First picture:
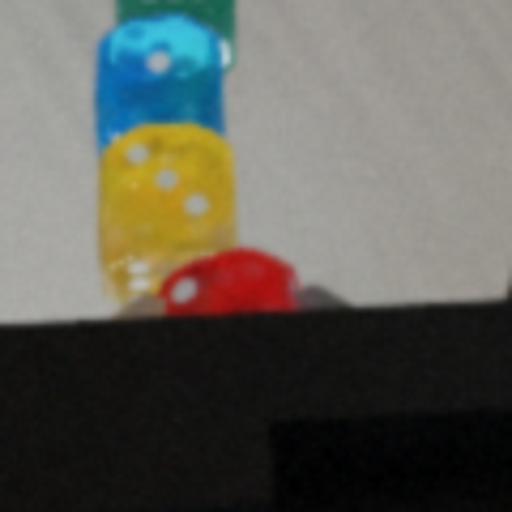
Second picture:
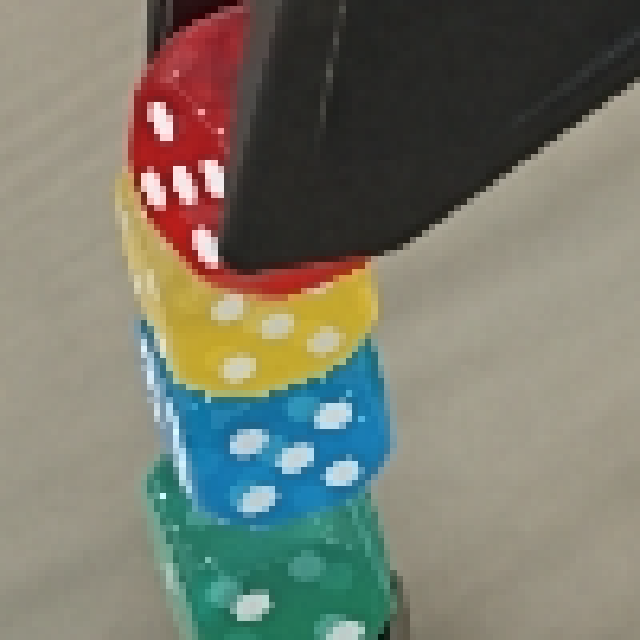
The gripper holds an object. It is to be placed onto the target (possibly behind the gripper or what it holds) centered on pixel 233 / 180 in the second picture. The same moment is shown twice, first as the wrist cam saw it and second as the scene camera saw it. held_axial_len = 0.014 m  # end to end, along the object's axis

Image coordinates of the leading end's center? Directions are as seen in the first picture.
[234, 297]
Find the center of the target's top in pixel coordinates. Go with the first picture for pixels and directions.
[169, 283]
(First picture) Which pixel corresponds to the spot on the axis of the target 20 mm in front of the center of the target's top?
[173, 499]
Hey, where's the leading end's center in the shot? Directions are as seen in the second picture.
[264, 226]
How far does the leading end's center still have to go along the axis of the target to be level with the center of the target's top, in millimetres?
2 mm
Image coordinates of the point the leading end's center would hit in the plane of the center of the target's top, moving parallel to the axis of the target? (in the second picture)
[268, 247]
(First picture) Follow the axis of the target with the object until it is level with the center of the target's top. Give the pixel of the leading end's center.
[233, 277]
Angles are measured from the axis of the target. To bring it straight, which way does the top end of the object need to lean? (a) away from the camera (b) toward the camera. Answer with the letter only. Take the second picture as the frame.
b
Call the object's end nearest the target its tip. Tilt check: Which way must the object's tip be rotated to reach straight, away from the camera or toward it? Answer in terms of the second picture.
The tip must be rotated 3° away from the camera.
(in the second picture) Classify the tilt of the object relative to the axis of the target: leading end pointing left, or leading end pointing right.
Left
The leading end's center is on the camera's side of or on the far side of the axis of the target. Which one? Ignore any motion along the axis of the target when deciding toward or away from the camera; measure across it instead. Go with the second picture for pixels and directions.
Camera's side
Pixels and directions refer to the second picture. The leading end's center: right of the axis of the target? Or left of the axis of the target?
Right
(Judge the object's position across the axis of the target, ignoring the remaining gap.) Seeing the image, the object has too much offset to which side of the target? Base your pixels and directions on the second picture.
The right
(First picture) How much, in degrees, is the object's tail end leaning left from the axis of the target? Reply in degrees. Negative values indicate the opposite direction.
1
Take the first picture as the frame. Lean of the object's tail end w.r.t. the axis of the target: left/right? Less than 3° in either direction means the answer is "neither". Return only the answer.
neither
